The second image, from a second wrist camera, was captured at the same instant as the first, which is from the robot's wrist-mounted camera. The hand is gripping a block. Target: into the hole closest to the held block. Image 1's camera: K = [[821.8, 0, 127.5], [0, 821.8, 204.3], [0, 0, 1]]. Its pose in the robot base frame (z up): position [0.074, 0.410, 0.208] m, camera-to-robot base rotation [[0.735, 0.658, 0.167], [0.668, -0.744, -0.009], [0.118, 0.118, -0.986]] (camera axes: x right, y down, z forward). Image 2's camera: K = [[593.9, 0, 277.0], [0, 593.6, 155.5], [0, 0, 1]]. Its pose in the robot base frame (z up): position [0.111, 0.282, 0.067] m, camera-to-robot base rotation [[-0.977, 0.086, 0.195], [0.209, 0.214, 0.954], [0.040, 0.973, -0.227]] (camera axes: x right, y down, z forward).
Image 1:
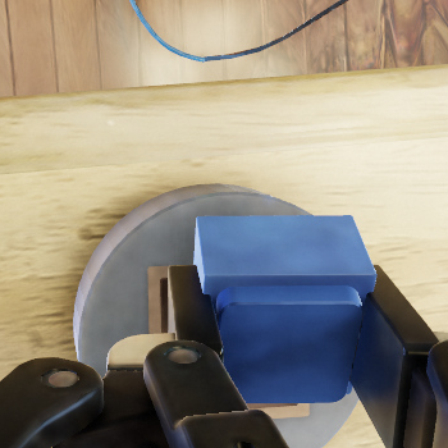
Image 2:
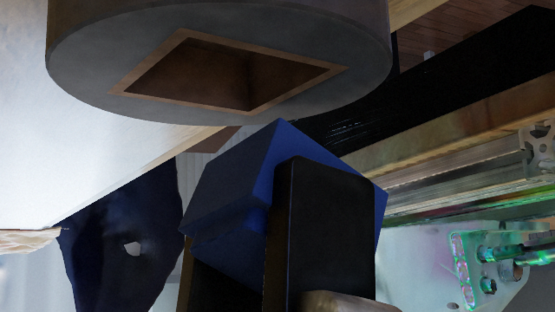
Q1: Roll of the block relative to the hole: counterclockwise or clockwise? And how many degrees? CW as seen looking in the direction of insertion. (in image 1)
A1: 0°
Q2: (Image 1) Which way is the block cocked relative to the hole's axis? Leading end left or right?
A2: right
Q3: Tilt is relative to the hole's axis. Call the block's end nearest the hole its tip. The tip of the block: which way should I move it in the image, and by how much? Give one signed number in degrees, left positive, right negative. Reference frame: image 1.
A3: 5°
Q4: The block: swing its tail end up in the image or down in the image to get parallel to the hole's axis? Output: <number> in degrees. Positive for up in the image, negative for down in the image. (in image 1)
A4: 27
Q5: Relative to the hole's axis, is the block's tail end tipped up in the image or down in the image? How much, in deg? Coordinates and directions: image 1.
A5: 27° down
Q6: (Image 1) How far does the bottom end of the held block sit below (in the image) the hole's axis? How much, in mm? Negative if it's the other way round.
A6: -20.2
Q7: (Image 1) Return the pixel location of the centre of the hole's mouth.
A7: [230, 343]
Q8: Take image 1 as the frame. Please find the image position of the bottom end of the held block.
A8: [267, 276]
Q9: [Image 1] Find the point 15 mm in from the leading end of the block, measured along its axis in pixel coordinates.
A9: [278, 324]
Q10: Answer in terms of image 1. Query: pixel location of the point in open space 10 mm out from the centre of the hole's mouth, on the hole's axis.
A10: [240, 355]
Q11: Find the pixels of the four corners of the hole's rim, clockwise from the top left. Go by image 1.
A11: [160, 278], [297, 271], [297, 405], [162, 414]
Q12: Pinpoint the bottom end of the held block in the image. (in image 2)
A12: [293, 177]
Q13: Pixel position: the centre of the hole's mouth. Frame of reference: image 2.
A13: [223, 80]
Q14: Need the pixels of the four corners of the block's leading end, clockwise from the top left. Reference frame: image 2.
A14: [205, 163], [280, 115], [389, 193], [304, 225]
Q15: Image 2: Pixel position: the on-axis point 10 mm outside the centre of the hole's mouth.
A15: [224, 124]
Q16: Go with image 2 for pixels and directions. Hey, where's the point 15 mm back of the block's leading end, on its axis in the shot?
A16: [275, 233]
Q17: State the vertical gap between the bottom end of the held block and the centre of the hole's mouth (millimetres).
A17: 19.3
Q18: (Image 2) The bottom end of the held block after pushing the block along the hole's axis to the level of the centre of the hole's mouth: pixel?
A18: [290, 99]
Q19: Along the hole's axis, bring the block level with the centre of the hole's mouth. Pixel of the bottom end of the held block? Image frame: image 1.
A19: [243, 259]
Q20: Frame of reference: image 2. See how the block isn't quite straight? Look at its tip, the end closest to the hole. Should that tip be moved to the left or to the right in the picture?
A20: Left
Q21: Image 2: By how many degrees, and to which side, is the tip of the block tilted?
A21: 19° to the right
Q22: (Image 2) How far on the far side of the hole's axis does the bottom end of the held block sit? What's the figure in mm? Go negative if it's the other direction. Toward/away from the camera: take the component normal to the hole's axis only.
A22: 13.9
